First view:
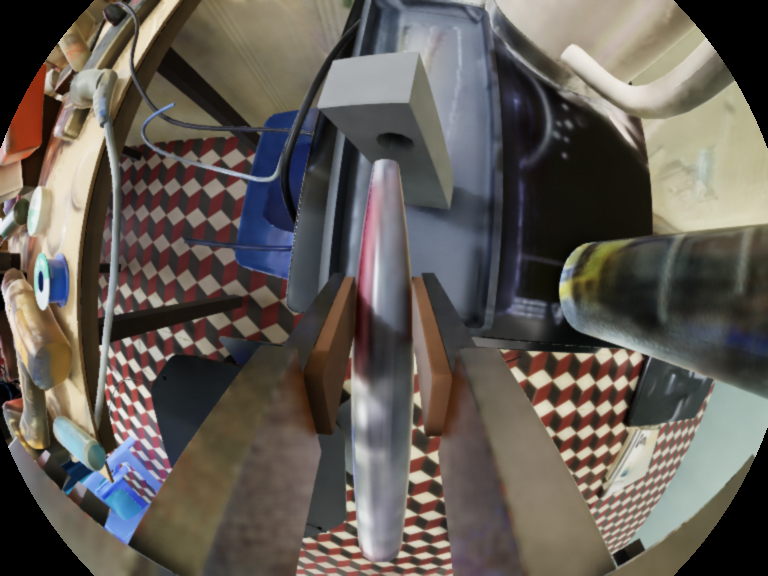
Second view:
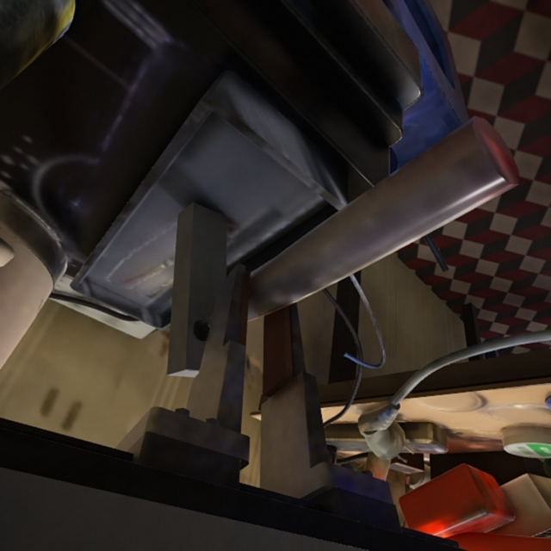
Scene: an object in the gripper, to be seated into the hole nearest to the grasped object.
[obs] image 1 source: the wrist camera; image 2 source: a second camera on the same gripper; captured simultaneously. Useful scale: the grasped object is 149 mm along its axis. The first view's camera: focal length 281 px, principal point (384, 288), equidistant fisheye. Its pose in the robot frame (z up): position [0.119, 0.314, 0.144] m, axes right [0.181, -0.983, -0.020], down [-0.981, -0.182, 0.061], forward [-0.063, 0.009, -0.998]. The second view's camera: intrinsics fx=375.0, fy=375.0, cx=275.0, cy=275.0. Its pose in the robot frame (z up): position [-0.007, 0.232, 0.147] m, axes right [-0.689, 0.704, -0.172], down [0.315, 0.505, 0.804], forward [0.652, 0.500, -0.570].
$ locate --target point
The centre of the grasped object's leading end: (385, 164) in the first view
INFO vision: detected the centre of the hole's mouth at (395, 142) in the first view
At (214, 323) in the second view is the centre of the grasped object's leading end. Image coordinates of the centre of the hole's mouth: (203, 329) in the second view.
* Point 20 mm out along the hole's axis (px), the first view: (383, 202)
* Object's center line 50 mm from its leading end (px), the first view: (383, 328)
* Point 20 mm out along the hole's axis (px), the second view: (225, 320)
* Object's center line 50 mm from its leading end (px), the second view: (265, 292)
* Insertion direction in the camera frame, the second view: [-0.69, 0.32, 0.65]
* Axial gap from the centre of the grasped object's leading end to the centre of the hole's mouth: 6.9 mm
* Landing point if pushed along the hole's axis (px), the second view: (207, 326)
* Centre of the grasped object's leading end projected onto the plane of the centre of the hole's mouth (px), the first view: (389, 145)
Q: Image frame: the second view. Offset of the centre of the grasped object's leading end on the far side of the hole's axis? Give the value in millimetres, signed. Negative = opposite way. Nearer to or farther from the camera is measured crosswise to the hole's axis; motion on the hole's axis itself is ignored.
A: 3.1
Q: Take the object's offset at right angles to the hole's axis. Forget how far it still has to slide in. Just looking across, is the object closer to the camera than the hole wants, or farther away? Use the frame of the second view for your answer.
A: farther away
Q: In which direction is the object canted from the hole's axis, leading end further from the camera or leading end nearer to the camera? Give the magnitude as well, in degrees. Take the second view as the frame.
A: Further, 9 degrees
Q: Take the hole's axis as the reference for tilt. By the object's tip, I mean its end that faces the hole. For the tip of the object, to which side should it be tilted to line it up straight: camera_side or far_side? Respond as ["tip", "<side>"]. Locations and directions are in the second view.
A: ["tip", "camera_side"]
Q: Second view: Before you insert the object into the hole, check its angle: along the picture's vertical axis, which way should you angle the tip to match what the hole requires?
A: Up
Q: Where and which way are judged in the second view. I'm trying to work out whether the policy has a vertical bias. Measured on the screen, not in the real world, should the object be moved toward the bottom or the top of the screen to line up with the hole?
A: Bottom
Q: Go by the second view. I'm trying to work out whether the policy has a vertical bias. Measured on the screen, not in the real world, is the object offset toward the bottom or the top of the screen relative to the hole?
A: Top
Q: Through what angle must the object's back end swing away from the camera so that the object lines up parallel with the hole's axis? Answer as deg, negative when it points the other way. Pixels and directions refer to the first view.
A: 3
